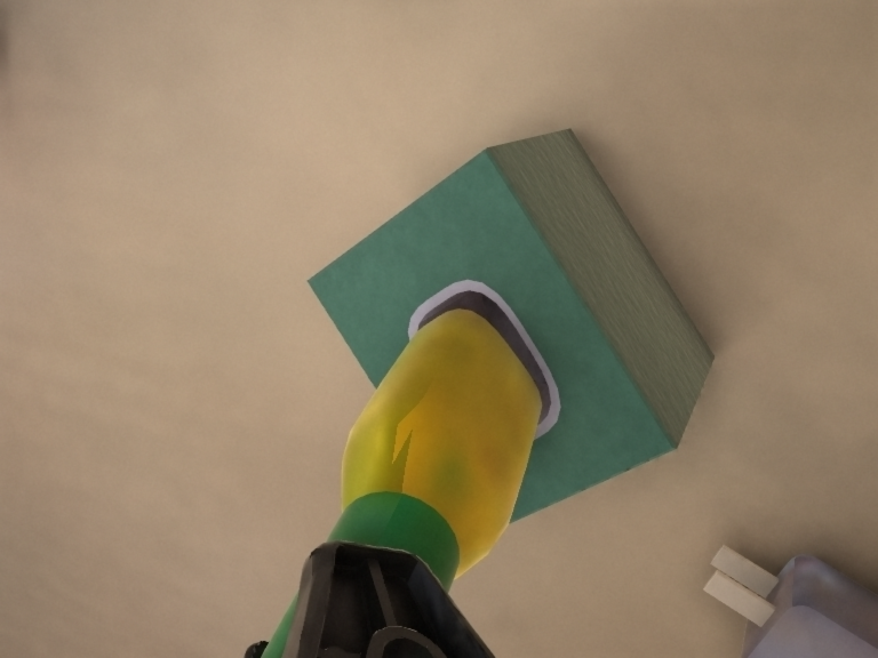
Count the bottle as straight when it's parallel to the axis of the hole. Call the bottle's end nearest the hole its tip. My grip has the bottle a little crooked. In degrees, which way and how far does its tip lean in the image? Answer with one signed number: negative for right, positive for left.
10°
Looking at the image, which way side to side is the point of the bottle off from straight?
Left
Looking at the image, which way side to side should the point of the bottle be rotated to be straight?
Right
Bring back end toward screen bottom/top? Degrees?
Toward screen top, 6°
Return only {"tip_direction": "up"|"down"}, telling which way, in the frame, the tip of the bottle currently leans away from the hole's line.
{"tip_direction": "up"}
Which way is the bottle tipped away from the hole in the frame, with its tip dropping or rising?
rising
